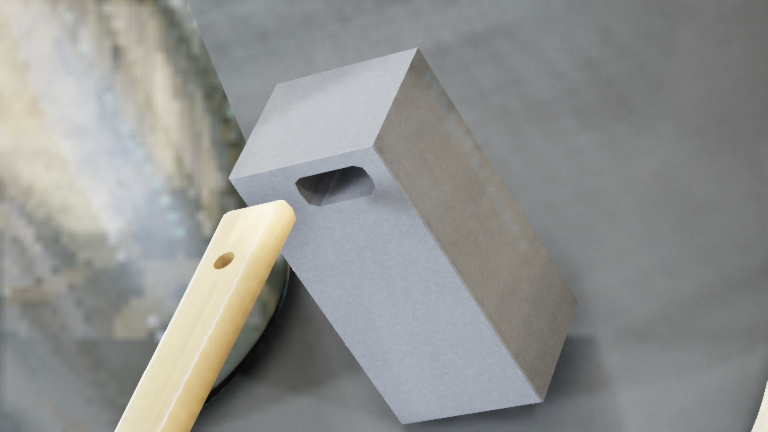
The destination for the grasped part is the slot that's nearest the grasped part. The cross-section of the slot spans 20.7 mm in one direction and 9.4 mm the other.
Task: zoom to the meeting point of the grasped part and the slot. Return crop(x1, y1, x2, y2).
crop(150, 122, 460, 432)
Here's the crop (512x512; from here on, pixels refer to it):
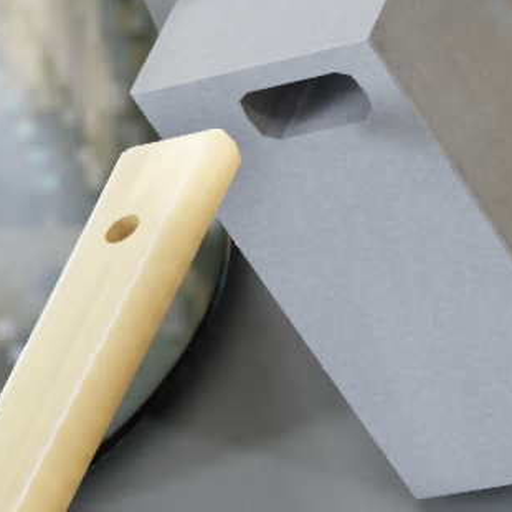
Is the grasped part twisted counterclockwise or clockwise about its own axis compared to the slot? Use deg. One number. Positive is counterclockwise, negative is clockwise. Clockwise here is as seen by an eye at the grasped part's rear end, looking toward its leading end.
0
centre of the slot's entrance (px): (306, 106)
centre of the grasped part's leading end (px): (185, 150)
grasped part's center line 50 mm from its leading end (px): (56, 400)
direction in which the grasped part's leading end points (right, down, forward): [0.31, -0.67, 0.68]
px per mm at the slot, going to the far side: 4.8
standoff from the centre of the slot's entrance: 14 mm
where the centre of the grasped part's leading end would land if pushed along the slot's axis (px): (217, 84)
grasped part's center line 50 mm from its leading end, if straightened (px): (60, 402)
